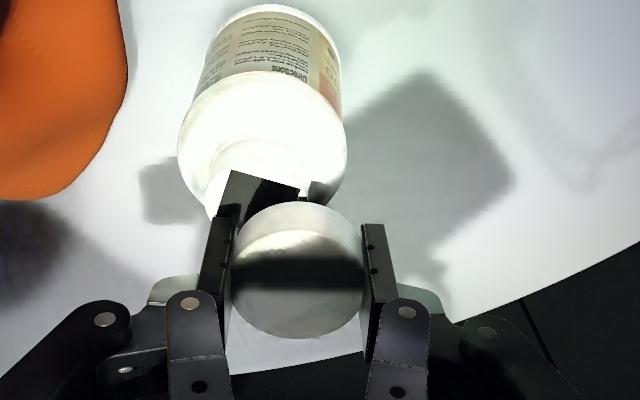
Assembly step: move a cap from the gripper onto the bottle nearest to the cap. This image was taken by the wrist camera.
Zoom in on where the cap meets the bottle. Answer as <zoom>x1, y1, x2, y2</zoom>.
<zoom>100, 60, 440, 400</zoom>
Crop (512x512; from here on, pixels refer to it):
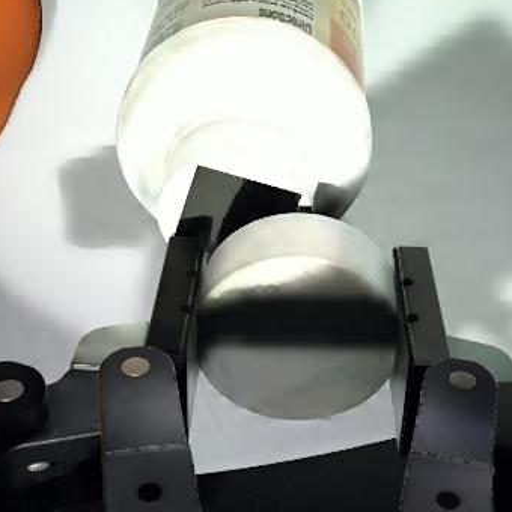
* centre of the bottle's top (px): [235, 219]
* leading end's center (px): [299, 296]
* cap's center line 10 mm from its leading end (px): [297, 327]
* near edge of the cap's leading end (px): [307, 213]
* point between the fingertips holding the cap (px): [298, 280]
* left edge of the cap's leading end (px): [201, 288]
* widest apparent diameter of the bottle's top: 157 px
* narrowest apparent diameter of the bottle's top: 121 px
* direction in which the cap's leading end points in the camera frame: [-0.01, -0.52, 0.86]
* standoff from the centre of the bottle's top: 7 mm
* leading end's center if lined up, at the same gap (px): [232, 241]
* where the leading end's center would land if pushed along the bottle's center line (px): [299, 272]
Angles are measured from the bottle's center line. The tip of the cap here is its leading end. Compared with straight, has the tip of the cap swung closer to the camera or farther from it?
farther
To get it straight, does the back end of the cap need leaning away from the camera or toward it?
Away from the camera
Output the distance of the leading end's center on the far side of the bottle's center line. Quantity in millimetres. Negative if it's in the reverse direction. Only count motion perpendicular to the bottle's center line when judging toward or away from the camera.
13
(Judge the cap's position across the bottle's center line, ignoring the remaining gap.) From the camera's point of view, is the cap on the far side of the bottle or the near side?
The far side
